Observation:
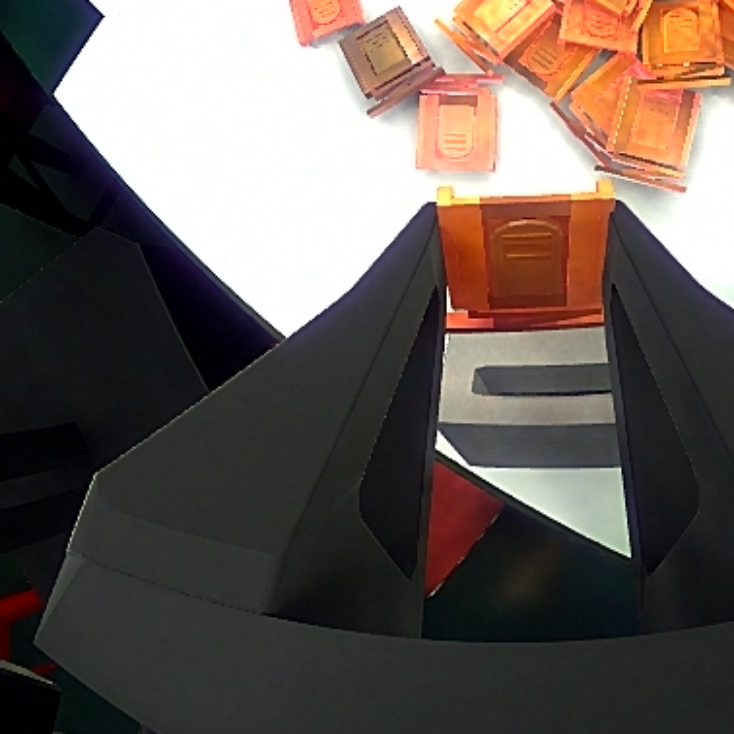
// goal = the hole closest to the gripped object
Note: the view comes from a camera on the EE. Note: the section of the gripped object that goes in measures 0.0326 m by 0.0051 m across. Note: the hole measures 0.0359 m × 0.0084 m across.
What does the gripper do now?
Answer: Swing the gripped object's rear end 12 degrees left, pivoting on its leading end. Turn it 8 degrees clockwise, as seen from its rear end. Shift the gripped object 1.5 mm to the near side. Then slide it straight in.

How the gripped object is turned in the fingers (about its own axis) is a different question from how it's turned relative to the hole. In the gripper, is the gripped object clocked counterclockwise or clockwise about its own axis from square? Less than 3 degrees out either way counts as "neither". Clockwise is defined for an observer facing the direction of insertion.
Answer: neither

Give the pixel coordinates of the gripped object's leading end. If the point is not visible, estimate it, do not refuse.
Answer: (527, 323)

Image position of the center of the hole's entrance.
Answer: (548, 380)

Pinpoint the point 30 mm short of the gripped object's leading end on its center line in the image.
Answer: (525, 219)

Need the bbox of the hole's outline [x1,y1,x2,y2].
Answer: [472, 362, 628, 396]

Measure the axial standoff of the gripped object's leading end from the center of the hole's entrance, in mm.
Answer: 23.5 mm

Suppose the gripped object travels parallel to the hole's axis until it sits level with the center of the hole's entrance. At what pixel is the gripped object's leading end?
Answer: (548, 374)
